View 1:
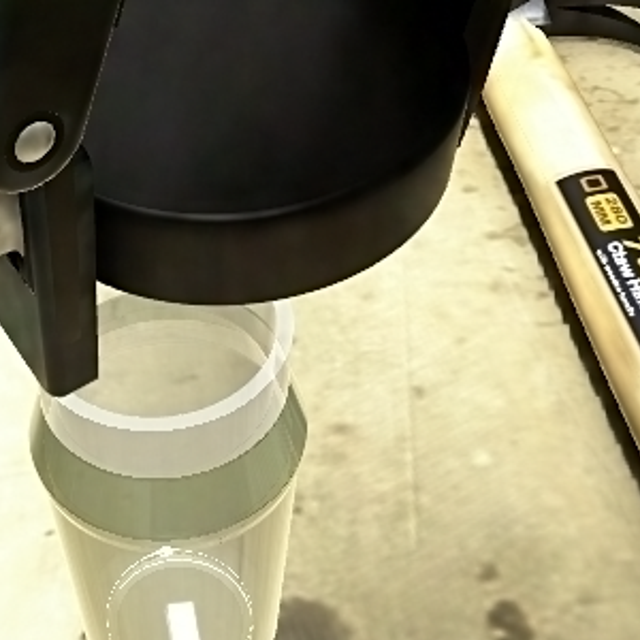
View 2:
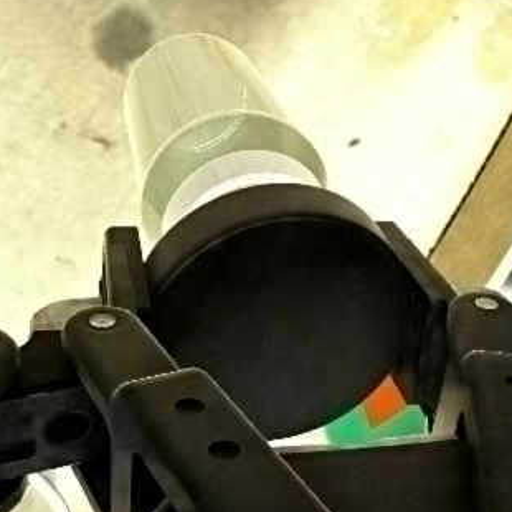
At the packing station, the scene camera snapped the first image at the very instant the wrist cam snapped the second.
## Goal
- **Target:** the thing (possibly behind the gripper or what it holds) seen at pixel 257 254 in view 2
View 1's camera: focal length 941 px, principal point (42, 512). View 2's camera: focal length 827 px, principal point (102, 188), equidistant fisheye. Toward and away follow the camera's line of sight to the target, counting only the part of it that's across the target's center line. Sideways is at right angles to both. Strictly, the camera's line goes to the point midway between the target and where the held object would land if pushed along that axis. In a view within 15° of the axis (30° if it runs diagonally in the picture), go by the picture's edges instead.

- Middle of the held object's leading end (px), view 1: (228, 155)
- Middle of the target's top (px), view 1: (157, 325)
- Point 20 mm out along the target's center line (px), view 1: (150, 222)
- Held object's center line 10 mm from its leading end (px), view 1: (229, 78)
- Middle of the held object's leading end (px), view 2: (266, 303)
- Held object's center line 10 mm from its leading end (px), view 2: (278, 336)
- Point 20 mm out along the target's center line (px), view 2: (277, 303)
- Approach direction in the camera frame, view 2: [-0.05, -0.44, 0.90]
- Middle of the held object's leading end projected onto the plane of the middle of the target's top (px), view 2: (233, 219)
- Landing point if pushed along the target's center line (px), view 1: (225, 343)
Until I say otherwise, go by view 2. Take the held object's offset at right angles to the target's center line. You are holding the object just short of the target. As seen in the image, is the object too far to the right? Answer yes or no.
No
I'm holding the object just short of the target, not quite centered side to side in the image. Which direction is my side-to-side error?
Leftward.
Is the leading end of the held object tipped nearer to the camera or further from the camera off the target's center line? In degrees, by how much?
Nearer, 1 degree
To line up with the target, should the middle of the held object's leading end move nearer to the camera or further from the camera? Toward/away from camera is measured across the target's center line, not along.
Further
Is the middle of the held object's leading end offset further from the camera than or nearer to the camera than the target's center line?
Nearer
